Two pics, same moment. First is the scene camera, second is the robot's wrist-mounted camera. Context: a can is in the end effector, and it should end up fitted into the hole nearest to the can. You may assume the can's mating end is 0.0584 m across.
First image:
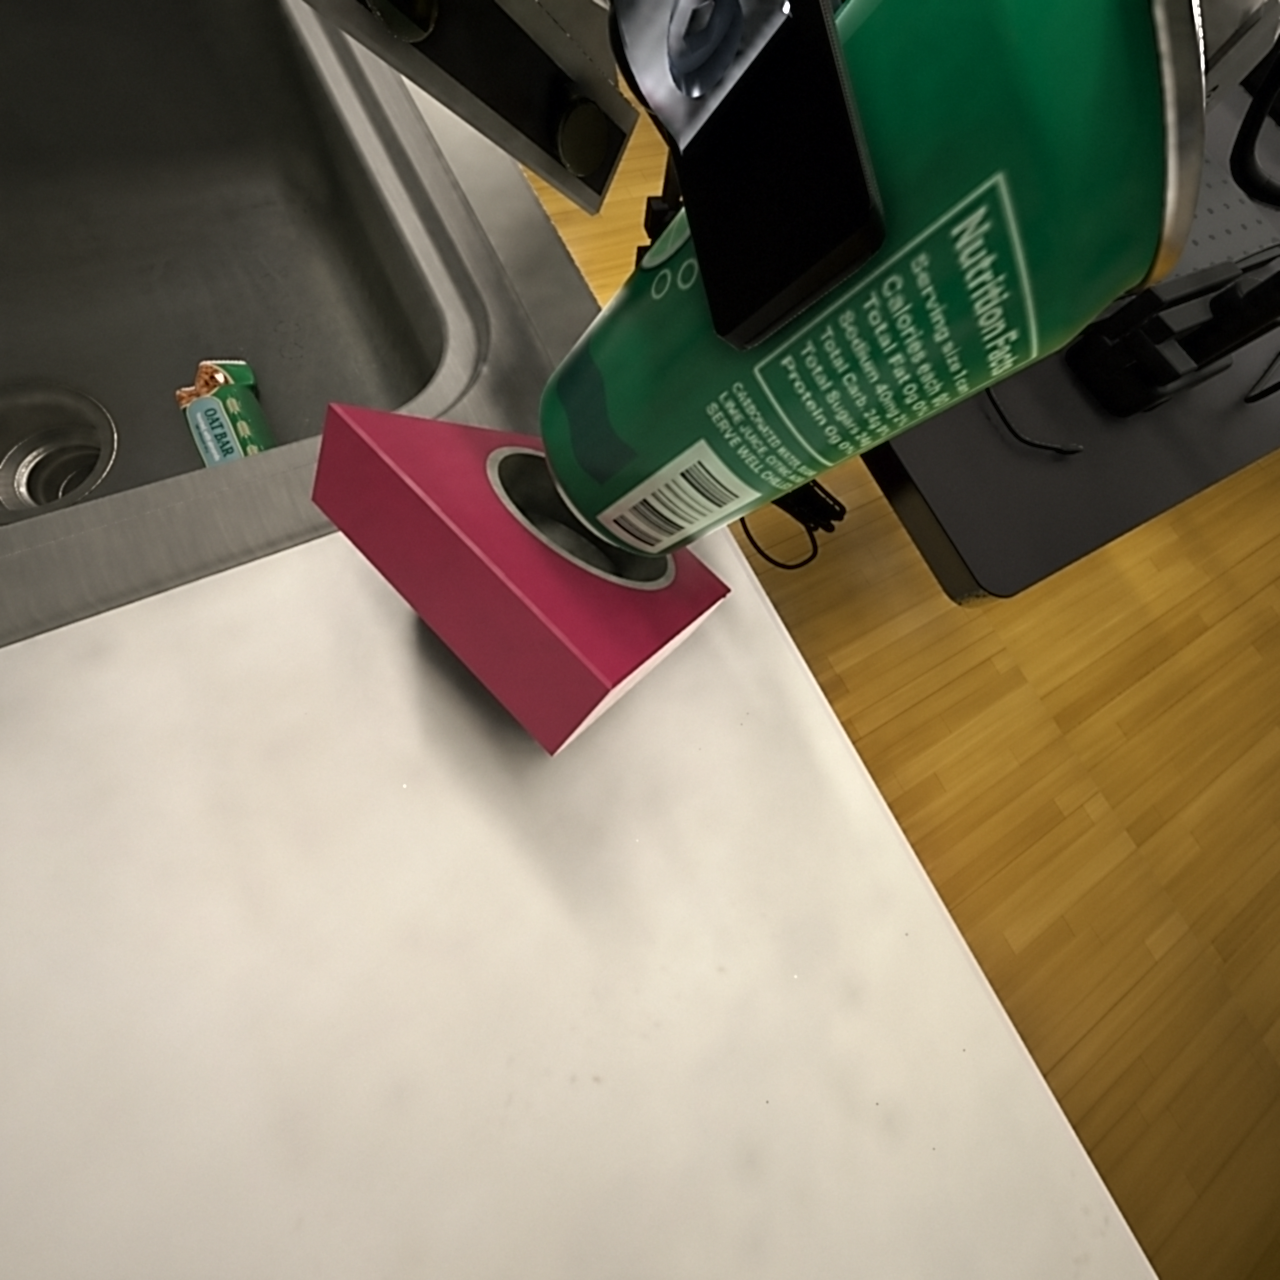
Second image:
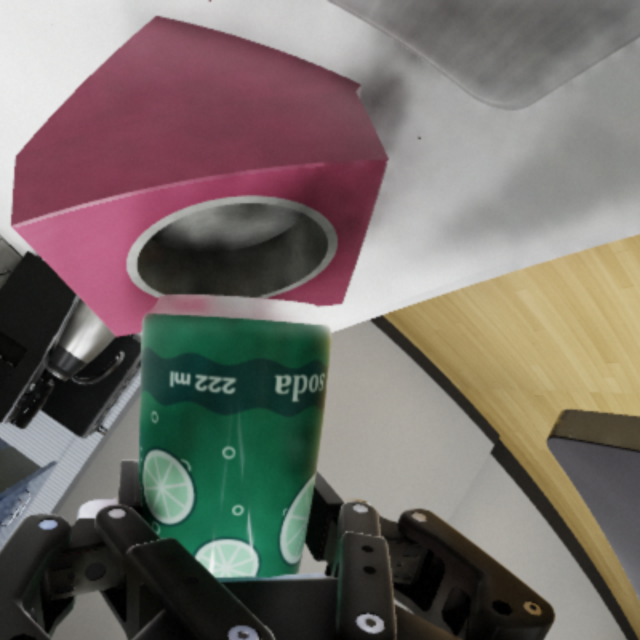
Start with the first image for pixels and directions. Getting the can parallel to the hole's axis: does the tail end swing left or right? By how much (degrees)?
15° left

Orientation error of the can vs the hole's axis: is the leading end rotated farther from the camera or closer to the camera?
Farther

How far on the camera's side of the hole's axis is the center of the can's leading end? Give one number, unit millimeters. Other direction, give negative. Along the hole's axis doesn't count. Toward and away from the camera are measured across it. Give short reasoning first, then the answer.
The first image: leading end at [611, 476], hole at [591, 514]
The second image: leading end at [238, 298], hole at [233, 260]
Let g be the gap along the axis, d the offset away from the first image's camera, and s the offset to the right in the first image
s ≈ -0.9 mm
In the first image it looks 13.0 mm out along the axis: 0.93 g + 0.37 d = 13.0
In the second image it looks -0.7 mm across the axis (right is positive): 0.91 d + 0.41 s = -0.7
Solving: g = 14.1 mm, d = -0.4 mm
Final answer: 0.4
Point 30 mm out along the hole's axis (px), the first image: [643, 430]
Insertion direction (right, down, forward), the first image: [-0.56, 0.65, 0.52]
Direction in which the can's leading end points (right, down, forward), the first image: [-0.68, 0.25, 0.69]
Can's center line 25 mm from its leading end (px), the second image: [233, 378]
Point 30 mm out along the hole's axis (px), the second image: [248, 347]
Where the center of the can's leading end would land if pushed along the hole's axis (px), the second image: [231, 259]
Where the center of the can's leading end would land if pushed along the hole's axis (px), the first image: [588, 513]

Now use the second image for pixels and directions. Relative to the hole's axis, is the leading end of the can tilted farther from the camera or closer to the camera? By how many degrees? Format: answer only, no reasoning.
23° closer

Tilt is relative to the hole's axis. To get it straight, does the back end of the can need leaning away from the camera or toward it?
Toward the camera
